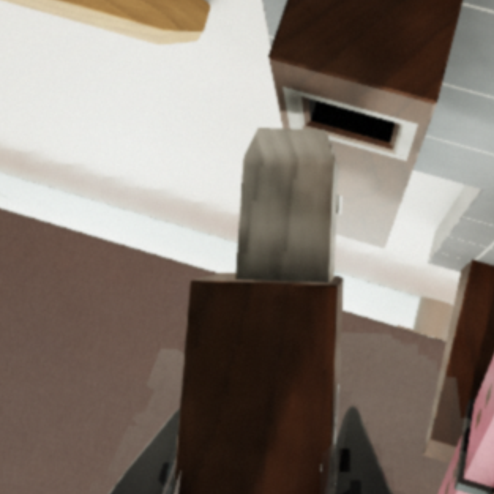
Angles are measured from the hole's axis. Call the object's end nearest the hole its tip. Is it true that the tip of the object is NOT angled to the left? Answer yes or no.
no

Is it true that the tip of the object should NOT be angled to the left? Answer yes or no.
yes

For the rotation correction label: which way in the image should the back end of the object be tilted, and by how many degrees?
Left, 14°

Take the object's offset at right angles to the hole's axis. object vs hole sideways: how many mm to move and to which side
6 mm, right

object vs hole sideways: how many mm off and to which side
6 mm, left

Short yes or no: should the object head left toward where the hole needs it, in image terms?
No

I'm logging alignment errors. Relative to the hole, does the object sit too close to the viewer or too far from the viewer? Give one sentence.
It sits too close to the viewer.

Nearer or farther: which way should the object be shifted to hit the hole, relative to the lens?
Farther

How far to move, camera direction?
2 mm away from the camera.

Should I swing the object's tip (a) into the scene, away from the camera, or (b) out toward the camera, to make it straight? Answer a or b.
a

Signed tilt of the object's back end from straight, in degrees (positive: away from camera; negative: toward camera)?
+7°
